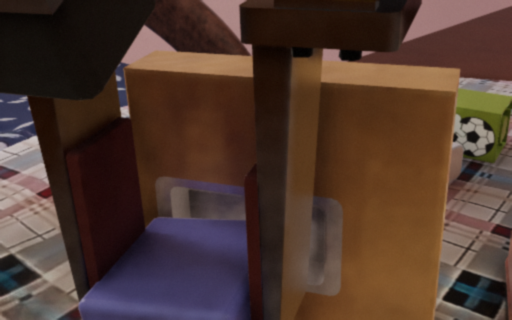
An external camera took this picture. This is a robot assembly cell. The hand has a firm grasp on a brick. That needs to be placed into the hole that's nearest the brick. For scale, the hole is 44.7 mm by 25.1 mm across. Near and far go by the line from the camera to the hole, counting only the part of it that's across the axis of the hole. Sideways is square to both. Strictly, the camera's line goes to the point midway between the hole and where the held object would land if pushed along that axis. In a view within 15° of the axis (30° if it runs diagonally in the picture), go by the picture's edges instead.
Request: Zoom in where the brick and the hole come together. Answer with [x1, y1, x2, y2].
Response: [110, 10, 420, 320]
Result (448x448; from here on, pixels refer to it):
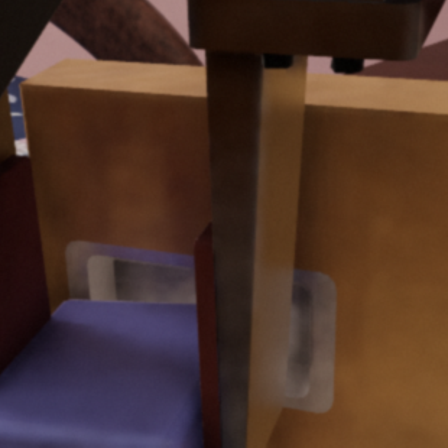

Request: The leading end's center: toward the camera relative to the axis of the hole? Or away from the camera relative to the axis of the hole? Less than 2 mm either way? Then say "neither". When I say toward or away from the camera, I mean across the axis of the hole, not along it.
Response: away

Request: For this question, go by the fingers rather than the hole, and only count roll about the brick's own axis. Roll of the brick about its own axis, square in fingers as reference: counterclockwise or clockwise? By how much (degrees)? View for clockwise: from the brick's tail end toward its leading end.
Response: counterclockwise, 8 degrees

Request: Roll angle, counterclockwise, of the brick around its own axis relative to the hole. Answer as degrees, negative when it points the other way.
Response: 7

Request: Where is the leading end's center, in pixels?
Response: x=164, y=342

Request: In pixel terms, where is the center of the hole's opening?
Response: x=196, y=326

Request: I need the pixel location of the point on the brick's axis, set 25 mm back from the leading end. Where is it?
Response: x=108, y=425

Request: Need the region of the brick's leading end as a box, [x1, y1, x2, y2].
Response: [64, 295, 269, 391]

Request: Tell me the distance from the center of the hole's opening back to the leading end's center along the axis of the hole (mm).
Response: 4 mm

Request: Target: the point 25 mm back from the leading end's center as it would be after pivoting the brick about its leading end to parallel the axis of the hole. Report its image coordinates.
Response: x=108, y=421

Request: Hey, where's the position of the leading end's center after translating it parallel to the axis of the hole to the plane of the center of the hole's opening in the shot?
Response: x=173, y=330
